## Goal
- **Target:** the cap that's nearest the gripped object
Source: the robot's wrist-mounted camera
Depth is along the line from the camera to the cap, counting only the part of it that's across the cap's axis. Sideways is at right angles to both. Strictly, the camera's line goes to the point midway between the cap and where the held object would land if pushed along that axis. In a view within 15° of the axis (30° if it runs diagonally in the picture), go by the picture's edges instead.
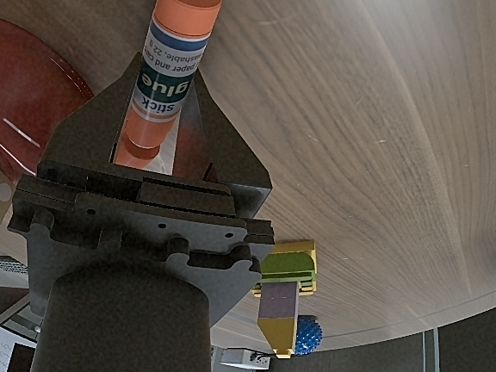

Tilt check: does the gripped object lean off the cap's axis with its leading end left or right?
Right
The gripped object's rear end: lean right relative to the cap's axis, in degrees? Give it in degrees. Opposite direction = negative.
-15
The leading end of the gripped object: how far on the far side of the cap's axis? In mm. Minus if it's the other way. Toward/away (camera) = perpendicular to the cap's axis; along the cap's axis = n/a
-2.1
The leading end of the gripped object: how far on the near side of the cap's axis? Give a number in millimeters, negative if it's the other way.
2.1
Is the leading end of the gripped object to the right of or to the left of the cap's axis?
Left
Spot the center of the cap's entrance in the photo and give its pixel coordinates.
[141, 140]
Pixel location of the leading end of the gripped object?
[144, 134]
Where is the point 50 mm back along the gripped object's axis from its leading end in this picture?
[166, 71]
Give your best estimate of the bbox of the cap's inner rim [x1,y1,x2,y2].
[122, 123, 158, 158]
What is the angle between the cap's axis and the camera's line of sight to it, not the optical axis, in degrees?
40 deg
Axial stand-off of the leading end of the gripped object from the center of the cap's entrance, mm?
9.2 mm
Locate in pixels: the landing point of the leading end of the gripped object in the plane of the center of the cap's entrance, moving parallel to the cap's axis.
[138, 141]
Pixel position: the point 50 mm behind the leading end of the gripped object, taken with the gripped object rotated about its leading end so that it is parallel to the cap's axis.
[191, 82]
